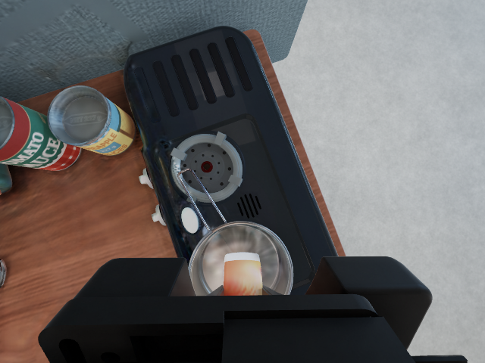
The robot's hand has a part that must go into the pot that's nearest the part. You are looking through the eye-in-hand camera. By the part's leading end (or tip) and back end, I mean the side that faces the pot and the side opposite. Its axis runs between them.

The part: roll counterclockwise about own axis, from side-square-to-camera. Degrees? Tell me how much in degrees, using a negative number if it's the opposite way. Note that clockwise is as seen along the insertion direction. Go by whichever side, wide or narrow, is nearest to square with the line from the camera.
-3
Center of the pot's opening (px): (241, 275)
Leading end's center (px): (241, 288)
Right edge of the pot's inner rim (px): (290, 271)
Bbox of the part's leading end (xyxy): [224, 251, 258, 325]
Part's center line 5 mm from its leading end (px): (242, 291)
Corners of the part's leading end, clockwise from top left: (224, 251), (258, 251), (258, 324), (224, 325)
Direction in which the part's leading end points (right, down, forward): [-0.03, 0.03, 1.00]
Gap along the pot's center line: 24.4 mm
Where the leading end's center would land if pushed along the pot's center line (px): (241, 275)
